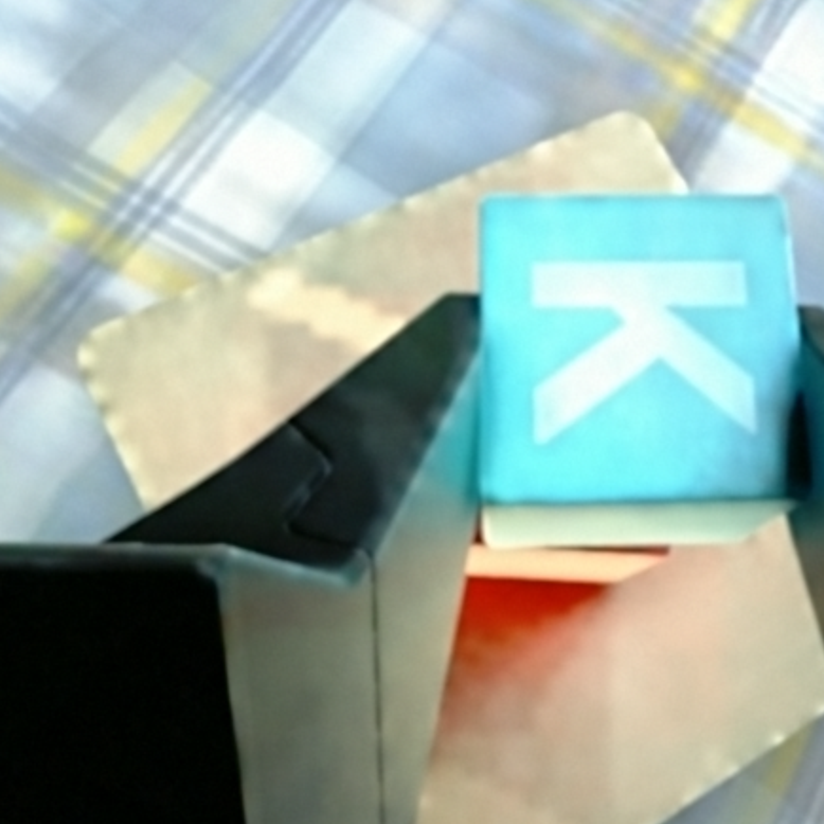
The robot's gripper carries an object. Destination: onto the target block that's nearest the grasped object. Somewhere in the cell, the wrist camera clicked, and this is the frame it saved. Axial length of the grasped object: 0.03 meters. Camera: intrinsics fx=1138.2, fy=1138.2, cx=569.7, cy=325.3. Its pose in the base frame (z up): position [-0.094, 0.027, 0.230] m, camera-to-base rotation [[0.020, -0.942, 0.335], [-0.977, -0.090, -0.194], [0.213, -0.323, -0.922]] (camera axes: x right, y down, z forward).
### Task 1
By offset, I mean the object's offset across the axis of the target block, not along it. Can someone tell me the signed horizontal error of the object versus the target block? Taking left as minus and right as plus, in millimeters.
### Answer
-1 mm
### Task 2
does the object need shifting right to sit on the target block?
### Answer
yes
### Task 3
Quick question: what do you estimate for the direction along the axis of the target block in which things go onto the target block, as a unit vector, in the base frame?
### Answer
[0.00, 0.00, -1.00]
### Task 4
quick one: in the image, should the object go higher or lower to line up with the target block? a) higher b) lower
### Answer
a
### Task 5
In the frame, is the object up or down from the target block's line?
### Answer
It's down from the line in the frame.
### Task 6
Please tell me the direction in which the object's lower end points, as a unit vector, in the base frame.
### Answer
[0.03, -0.15, -0.99]
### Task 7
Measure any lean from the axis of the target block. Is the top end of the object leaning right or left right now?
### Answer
Left
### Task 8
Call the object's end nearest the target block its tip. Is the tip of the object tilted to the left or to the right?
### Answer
The tip is tilted to the right.
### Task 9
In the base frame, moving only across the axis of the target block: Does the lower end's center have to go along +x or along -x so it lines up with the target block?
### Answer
+x
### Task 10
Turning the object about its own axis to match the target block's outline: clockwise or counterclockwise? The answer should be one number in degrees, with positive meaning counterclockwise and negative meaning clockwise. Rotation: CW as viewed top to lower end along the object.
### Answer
-3.0
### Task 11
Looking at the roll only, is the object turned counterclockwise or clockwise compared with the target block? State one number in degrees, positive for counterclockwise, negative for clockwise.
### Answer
3.0
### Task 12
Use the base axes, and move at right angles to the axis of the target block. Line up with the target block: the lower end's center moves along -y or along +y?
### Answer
-y
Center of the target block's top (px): (570, 444)
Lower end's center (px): (610, 417)
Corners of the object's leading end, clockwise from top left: (483, 298), (725, 297), (743, 543), (484, 548)
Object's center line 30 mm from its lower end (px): (641, 341)
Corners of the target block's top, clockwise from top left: (469, 333), (672, 351), (674, 557), (457, 546)
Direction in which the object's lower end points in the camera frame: [-0.06, 0.31, 0.95]
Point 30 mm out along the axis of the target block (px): (627, 384)
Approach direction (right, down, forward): [-0.21, 0.32, 0.92]
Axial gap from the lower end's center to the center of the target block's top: 27 mm
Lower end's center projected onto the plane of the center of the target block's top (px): (561, 467)
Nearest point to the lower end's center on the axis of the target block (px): (620, 390)
